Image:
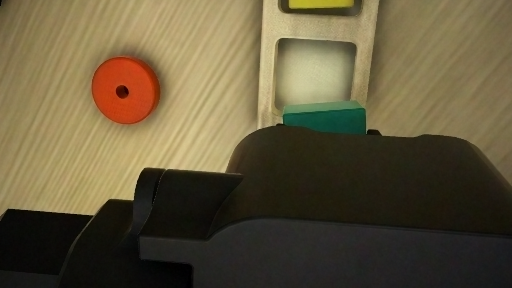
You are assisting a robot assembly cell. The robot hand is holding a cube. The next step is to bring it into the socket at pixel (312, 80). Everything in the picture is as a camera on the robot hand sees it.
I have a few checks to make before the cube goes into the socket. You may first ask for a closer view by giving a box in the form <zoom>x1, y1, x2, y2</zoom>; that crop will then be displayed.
<zoom>242, 0, 512, 270</zoom>
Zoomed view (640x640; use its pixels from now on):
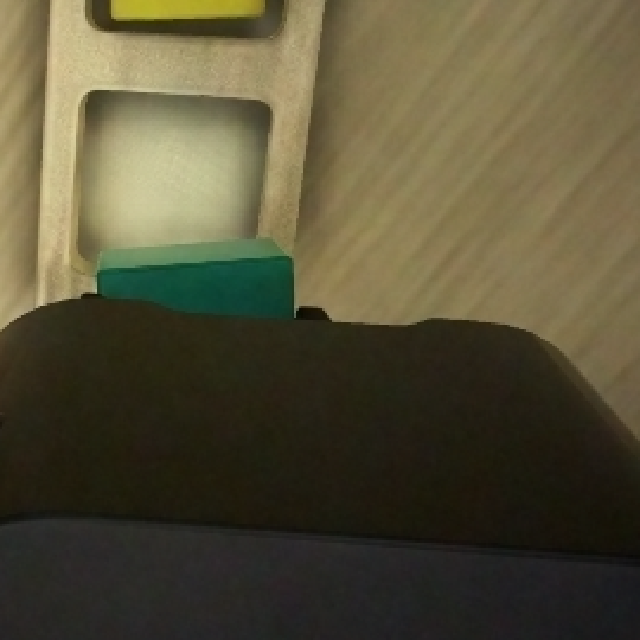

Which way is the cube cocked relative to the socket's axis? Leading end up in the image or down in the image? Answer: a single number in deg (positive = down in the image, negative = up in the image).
+3

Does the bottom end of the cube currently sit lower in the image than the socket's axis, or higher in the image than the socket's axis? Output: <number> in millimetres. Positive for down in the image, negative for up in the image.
+22.9

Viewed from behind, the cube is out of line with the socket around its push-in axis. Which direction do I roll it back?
Clockwise
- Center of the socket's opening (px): (167, 190)
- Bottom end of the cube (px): (190, 323)
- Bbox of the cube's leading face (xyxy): [98, 236, 280, 407]
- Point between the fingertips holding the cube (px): (190, 322)
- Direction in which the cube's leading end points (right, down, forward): [0.08, -0.23, 0.97]
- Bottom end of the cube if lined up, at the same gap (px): (162, 206)
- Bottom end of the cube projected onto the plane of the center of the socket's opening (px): (193, 297)
